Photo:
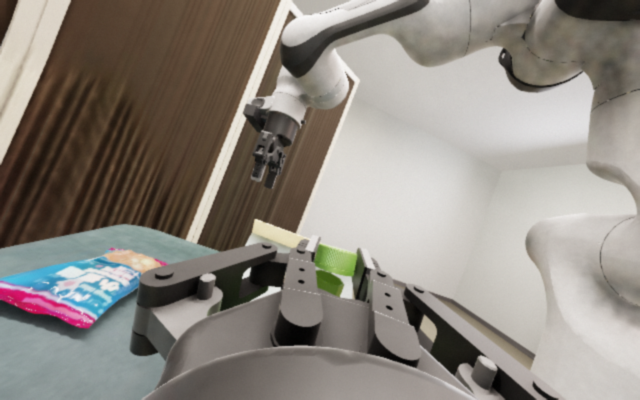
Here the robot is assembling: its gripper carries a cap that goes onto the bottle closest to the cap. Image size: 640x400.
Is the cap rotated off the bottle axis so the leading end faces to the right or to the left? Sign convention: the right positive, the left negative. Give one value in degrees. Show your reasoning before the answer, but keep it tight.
Leading end at [333, 269]
10 mm back along its center line: [336, 256]
If it were straight, that would be at [338, 257]
The difference has a component of 1.9 px to the left
At about 1.37 px/mm, that's 1.9 / 1.37 = 1.4 mm
Its top leans asin(1.4 / 10) = 8° that way, so its leading end points to the right
Final answer: 8
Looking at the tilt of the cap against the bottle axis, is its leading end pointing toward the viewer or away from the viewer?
toward
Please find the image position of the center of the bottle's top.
[328, 277]
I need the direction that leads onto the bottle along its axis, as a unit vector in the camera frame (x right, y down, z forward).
[-0.36, 0.93, -0.01]
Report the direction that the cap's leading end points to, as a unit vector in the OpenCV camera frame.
[-0.26, 0.95, -0.17]
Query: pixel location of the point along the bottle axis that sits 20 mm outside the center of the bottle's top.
[338, 252]
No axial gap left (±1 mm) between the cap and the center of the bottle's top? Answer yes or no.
no
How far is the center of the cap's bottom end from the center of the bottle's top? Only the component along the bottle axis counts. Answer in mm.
7.1 mm
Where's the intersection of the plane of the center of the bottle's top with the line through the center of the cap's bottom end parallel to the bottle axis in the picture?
[329, 278]
